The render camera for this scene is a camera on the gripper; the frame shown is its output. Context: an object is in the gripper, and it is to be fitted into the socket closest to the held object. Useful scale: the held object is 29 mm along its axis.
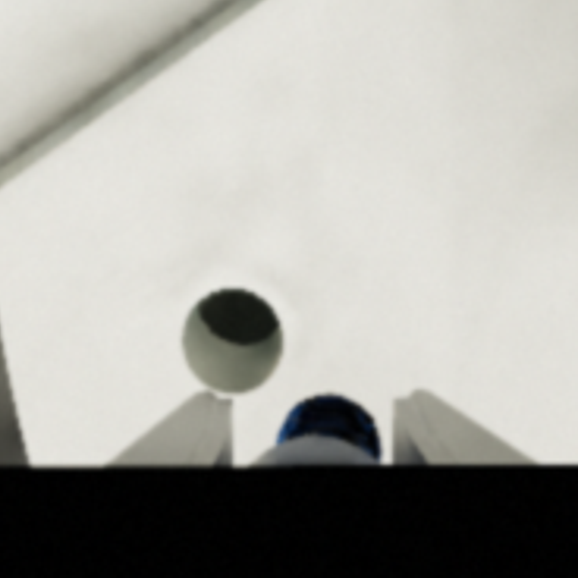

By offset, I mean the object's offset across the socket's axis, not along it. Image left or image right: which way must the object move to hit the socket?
Image left
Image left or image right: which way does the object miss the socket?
Image right
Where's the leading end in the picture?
(329, 448)
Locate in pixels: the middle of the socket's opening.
(232, 340)
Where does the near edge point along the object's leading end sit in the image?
(336, 392)
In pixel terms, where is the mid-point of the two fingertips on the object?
(303, 445)
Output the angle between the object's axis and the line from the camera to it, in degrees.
15.0°
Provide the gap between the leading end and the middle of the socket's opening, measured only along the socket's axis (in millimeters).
26.9 mm
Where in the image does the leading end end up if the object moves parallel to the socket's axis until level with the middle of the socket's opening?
(335, 343)
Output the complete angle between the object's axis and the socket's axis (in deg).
3.7°
